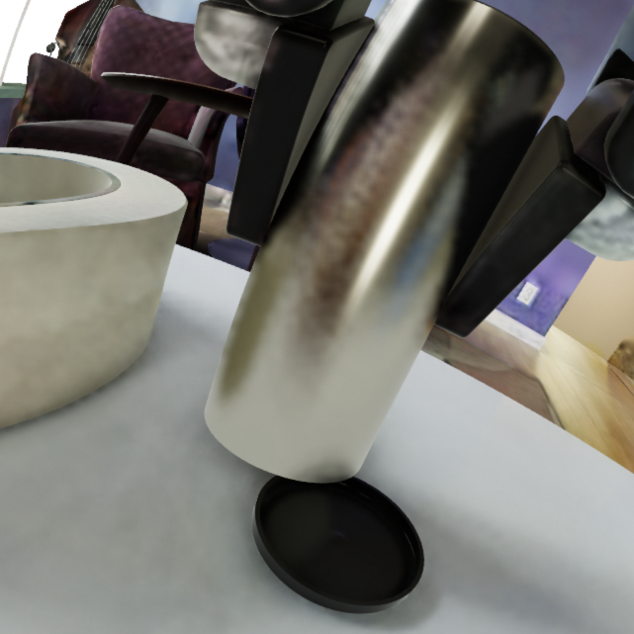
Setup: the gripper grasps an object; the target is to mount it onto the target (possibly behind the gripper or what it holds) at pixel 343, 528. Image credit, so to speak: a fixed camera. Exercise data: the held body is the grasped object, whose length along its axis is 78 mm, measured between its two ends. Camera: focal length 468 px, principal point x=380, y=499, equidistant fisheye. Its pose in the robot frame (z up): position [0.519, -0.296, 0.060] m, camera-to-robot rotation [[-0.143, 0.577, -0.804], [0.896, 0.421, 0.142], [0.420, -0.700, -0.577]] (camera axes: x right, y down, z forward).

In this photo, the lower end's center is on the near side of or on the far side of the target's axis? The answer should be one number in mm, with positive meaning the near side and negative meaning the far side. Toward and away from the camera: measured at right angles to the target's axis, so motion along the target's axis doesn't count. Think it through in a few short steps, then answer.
Lower end at x=285, y=431, target at x=343, y=528
Gap along the axis ≈ 6.4 mm
Pushed straight on, it lands at x=275, y=456
Its miss has a component of 36.9 px to the far side
Scale that way ≈ 3.34 px/mm
Offset = 36.9 / 3.34 = 11.0 mm
Answer: -11.0

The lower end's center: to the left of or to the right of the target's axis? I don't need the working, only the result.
Left

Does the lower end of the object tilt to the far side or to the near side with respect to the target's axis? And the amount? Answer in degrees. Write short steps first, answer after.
If it were straight, the object would be seen about 57° from end-on
It's seen about 63° from end-on
Its top leans 63 - 57 = 6° to the far side, so its lower end points to the near side
Answer: 6 degrees to the near side

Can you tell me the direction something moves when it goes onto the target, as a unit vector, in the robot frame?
[0.00, 0.00, -1.00]

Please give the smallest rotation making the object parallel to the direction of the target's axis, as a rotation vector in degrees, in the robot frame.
[-1, 6, 0]

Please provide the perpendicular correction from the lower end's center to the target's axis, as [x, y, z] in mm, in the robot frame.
[10.9, 17.4, 0.0]
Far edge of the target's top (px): x=359, y=478
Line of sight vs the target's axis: 49 degrees
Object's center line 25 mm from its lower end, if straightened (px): x=335, y=312
